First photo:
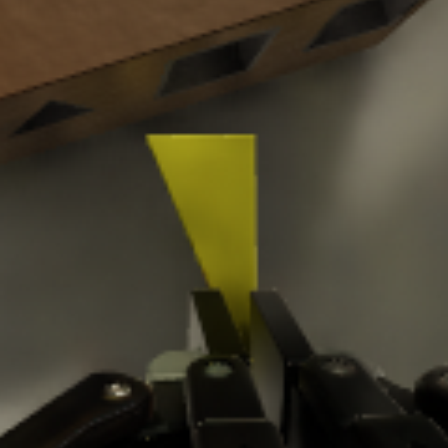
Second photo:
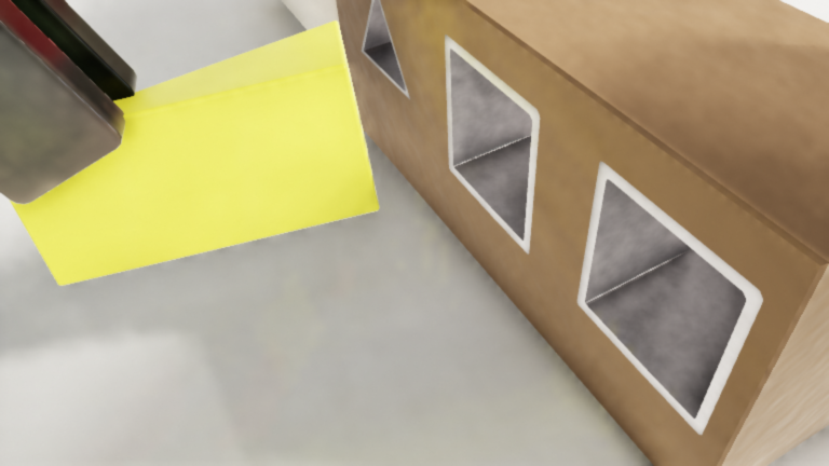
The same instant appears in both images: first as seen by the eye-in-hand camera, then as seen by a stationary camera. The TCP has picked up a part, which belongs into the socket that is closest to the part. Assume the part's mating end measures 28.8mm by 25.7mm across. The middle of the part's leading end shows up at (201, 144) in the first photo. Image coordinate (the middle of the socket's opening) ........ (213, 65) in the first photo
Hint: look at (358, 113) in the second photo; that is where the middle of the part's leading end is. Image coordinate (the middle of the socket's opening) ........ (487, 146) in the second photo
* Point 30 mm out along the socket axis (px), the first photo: (249, 171)
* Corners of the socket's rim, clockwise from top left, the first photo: (174, 60), (275, 29), (246, 69), (159, 97)
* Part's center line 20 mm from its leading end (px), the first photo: (201, 223)
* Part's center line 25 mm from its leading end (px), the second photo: (226, 142)
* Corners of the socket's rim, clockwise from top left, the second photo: (449, 47), (532, 116), (523, 241), (453, 168)
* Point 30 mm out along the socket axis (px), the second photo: (346, 202)
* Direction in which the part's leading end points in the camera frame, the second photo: [0.98, -0.22, 0.03]
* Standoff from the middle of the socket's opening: 21 mm
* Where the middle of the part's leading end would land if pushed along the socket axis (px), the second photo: (454, 78)
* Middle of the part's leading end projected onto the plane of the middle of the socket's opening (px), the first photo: (175, 68)

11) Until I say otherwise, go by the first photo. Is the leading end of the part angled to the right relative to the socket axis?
Yes

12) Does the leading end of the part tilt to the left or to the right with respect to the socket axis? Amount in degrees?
19 degrees right

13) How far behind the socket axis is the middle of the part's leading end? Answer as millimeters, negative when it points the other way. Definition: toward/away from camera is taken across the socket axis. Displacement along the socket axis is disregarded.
-12

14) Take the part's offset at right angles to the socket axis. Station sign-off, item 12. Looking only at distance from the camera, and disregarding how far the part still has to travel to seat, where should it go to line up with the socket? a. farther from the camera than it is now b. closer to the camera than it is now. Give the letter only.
a

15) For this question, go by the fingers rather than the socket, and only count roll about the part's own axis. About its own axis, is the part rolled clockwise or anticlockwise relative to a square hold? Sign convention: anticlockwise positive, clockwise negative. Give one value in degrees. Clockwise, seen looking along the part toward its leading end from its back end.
8

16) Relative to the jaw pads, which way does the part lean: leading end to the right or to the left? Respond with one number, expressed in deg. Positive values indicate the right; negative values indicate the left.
2

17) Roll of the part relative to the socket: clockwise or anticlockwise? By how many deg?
12 degrees anticlockwise

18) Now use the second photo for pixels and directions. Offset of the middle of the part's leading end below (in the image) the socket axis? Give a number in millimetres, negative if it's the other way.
-14

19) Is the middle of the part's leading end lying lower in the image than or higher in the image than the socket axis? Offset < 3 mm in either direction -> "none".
Higher

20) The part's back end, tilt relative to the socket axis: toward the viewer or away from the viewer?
Away

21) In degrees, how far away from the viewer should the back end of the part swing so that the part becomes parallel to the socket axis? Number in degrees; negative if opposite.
-17
